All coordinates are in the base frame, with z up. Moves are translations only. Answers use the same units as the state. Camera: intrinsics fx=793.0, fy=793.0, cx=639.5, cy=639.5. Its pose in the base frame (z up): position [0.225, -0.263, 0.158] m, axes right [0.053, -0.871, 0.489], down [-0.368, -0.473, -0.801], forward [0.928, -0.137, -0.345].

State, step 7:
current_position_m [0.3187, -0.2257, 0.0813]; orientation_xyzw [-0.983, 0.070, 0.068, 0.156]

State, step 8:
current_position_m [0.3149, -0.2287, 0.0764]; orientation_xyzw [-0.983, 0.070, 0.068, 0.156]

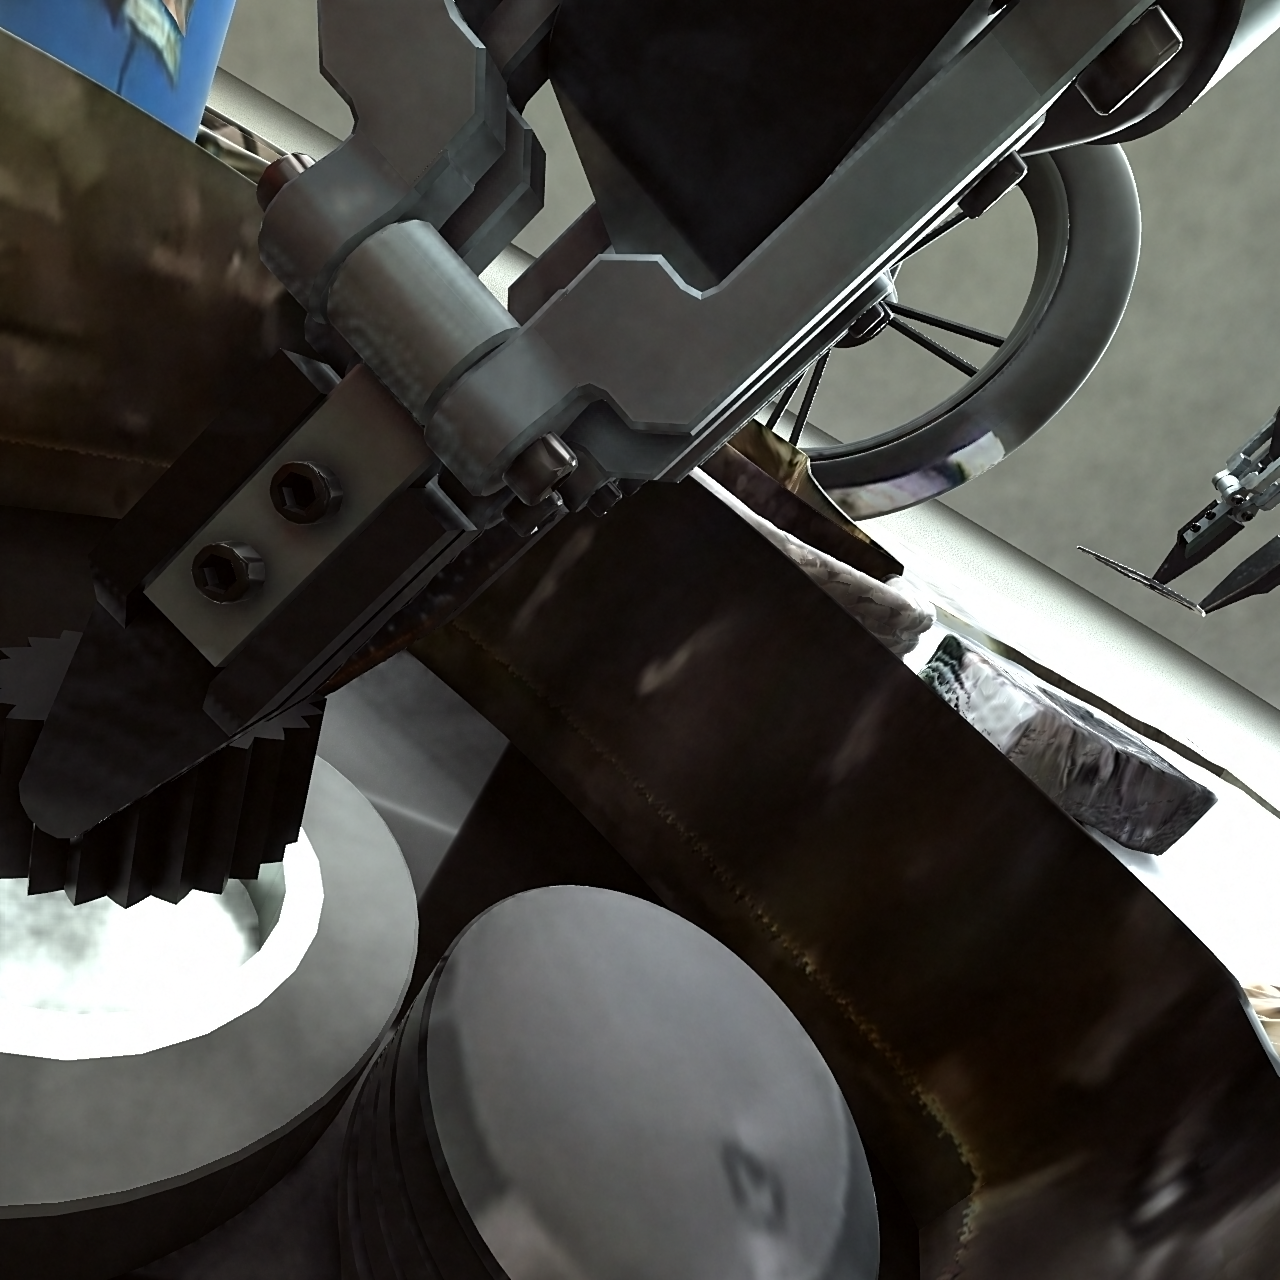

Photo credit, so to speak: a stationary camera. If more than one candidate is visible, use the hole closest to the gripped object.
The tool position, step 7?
[0.3187, -0.2257, 0.0813]

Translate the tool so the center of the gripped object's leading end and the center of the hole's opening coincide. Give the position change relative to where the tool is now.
[-0.0037, -0.0005, -0.0069]
